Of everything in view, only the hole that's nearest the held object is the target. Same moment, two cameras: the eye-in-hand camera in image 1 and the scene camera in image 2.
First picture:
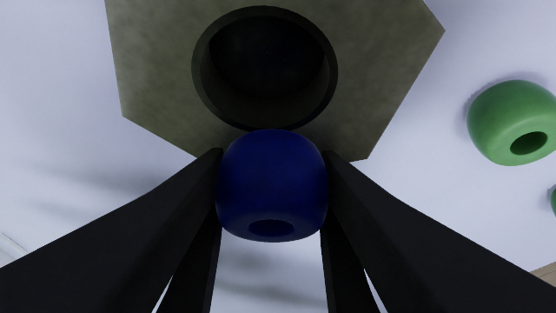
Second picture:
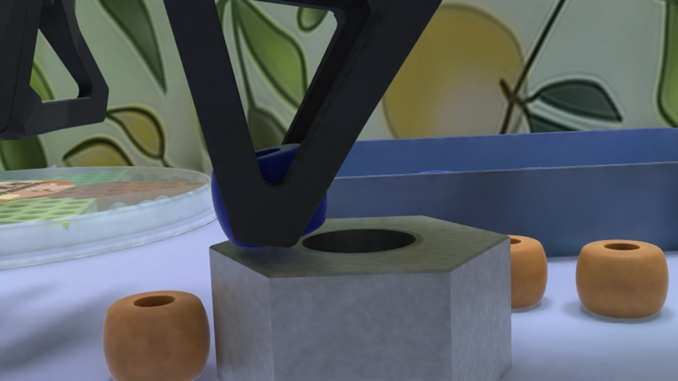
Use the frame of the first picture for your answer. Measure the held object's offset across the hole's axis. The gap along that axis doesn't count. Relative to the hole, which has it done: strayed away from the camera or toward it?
away
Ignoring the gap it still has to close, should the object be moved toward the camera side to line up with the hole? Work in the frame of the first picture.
Yes
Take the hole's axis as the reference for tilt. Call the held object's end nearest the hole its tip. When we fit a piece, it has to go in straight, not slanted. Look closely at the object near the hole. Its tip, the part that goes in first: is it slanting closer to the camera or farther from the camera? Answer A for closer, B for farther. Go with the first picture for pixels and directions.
A
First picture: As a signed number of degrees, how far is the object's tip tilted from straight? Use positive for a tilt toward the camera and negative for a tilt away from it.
+11°
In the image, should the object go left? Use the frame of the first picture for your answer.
Yes
